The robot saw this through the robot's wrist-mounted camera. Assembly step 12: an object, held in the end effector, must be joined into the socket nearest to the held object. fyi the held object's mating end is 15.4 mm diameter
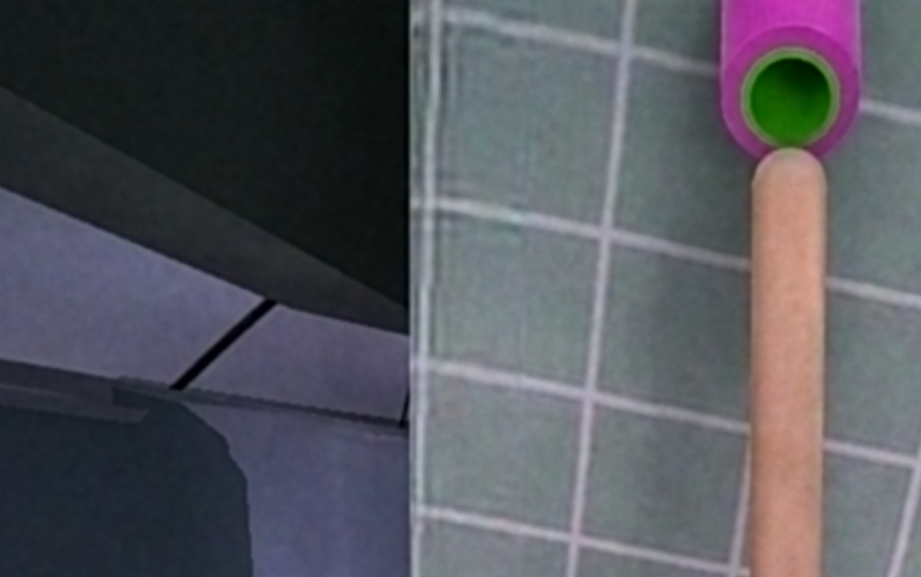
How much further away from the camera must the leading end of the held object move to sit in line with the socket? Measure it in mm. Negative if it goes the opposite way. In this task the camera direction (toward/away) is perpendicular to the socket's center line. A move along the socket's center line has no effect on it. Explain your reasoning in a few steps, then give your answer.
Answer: Leading end at (789, 167), socket at (790, 101)
Gap along the axis ≈ 7.1 mm
Pushed straight in, it lands at (789, 137)
Its miss has a component of 36.2 px away from the camera
Scale that way ≈ 4.86 px/mm
Offset = 36.2 / 4.86 = 7.4 mm
=> -7.4

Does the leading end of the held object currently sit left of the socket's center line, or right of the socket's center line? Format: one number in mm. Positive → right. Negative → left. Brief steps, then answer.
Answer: Leading end at (789, 167), socket at (790, 101)
Gap along the axis ≈ 7.1 mm
Pushed straight in, it lands at (789, 137)
Its miss has a component of 0.7 px left
Scale that way ≈ 4.9 px/mm
Offset = 0.7 / 4.9 = 0.1 mm
=> -0.1

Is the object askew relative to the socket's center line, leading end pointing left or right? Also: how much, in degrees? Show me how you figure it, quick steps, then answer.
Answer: Leading end at (789, 167)
50 mm back along its center line: (787, 411)
If it were straight, that would be at (789, 387)
The difference has a component of 2.0 px left
At about 4.91 px/mm, that's 2.0 / 4.91 = 0.4 mm
Its rear end leans asin(0.4 / 50) = 0° that way
=> 0°

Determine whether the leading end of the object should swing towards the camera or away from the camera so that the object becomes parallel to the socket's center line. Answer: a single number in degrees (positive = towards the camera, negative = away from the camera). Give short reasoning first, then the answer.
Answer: If it were straight, the object would be seen about 43° from end-on
It's seen about 53° from end-on
Its rear end leans 53 - 43 = 10° away from the camera, so its leading end points towards the camera
=> -10

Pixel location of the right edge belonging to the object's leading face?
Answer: (821, 166)

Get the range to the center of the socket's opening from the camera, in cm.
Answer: 21.1 cm

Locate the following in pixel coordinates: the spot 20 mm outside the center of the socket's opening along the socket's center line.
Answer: (790, 188)
